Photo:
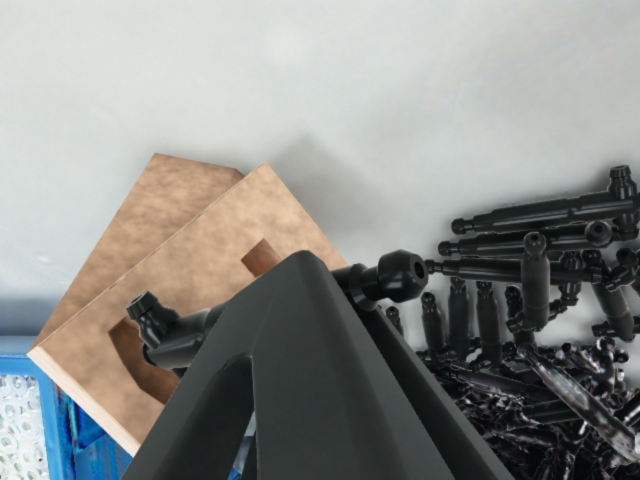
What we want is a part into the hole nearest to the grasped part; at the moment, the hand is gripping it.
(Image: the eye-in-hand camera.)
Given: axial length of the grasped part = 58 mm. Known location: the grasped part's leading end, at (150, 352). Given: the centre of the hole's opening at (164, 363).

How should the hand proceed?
Swing the part's tail end 4° toward the bottom of the picture and 14° nearer to the camera, pivoting on its leading end. Shift the part 2.6 mm toward the bottom of the picture and 6.3 mm further from the camera. Then slide it straight in.
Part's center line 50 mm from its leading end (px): (362, 287)
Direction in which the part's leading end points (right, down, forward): [-0.73, 0.30, 0.61]
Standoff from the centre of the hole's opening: 13.4 mm
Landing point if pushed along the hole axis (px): (132, 356)
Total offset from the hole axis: 6.8 mm
